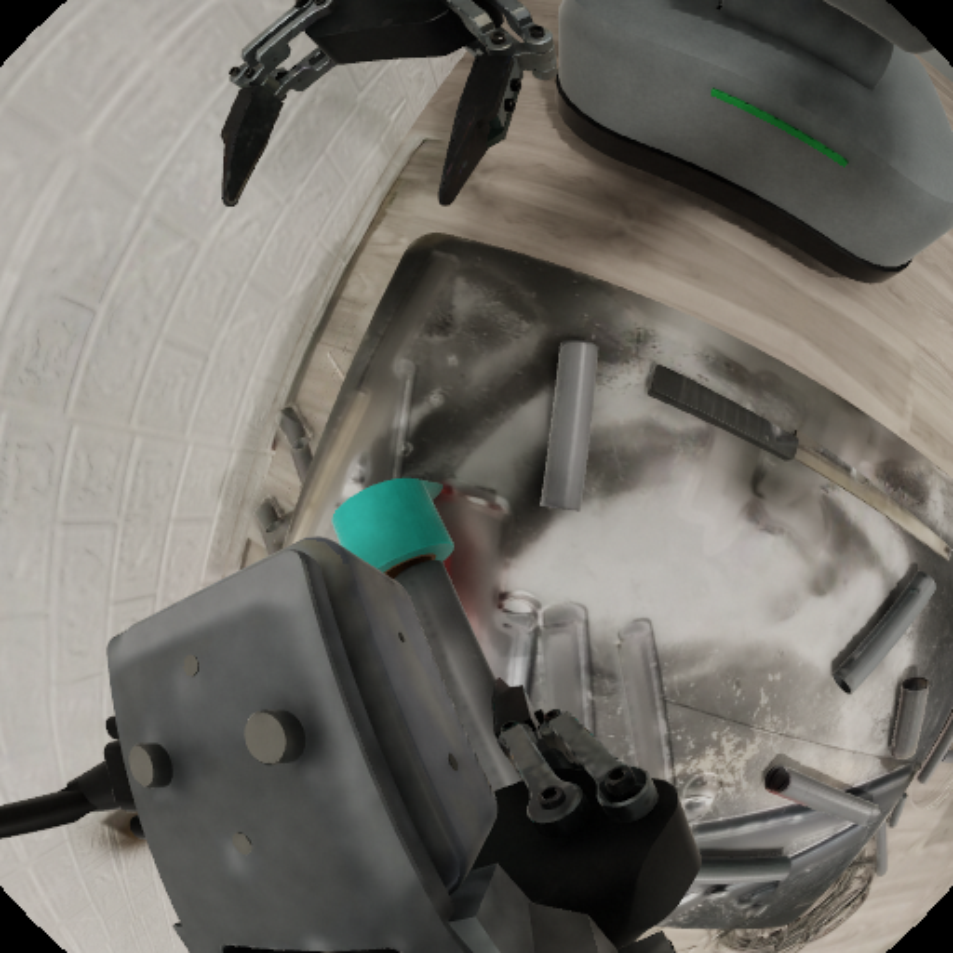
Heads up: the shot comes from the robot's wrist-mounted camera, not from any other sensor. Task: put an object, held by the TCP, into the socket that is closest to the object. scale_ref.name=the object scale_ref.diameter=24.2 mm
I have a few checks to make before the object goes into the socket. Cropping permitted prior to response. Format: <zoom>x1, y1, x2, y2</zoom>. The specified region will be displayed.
<zoom>300, 520, 540, 760</zoom>
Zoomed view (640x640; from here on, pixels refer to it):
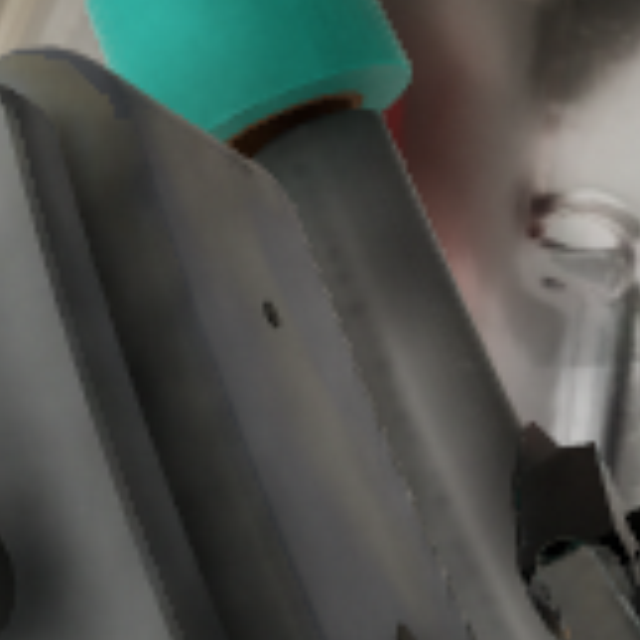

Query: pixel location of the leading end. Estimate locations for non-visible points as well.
(318, 143)

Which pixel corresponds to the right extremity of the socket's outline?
(352, 102)

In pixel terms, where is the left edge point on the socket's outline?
(219, 162)

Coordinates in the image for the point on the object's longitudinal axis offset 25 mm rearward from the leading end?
(372, 275)

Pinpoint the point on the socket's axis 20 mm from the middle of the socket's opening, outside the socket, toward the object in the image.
(334, 237)

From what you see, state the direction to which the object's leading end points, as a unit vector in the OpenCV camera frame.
[-0.40, -0.79, 0.47]

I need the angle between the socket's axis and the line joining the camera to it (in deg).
76.0°

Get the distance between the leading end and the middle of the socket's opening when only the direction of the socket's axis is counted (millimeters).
4.1 mm

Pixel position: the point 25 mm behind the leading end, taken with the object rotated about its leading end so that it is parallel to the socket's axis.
(381, 274)

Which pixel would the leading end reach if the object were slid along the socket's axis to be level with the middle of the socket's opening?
(308, 122)

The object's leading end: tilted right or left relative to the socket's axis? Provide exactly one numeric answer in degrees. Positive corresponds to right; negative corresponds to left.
2.9

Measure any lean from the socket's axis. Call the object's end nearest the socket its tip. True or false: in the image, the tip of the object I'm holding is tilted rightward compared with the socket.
True

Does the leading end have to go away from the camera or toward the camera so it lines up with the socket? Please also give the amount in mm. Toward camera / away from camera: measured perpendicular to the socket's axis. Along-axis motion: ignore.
Hard to tell from this view: probably between 13.0 mm toward and 2.0 mm away. A closer look or another angle would help.

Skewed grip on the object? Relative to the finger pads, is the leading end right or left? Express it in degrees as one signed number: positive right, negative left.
-0.1

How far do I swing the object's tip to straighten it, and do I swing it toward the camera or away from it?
6.4°, toward the camera

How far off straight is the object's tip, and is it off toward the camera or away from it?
6.4°, away from the camera

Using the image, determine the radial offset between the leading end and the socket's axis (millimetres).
4.3 mm
